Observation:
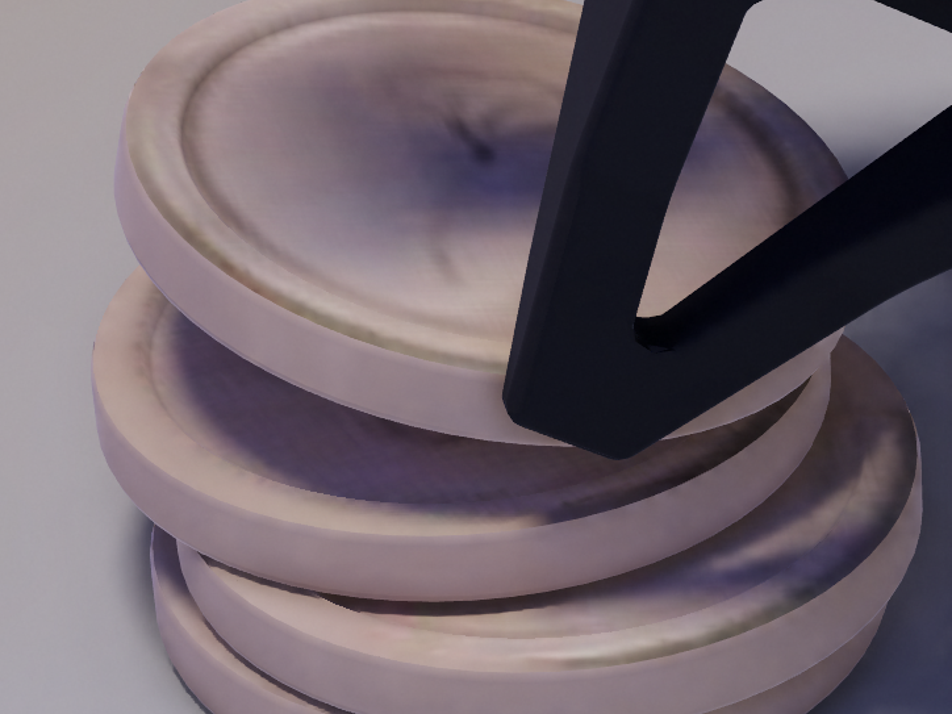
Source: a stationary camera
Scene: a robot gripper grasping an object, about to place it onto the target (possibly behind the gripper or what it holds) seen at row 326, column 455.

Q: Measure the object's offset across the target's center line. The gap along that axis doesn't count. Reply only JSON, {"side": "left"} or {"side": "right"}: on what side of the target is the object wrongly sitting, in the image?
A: {"side": "right"}
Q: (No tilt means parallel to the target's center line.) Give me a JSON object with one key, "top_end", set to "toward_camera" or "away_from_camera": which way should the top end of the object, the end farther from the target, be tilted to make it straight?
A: {"top_end": "away_from_camera"}
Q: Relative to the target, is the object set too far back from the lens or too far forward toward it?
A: Too far back from the lens, 0.9 mm.
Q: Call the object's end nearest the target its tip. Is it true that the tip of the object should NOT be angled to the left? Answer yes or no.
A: yes
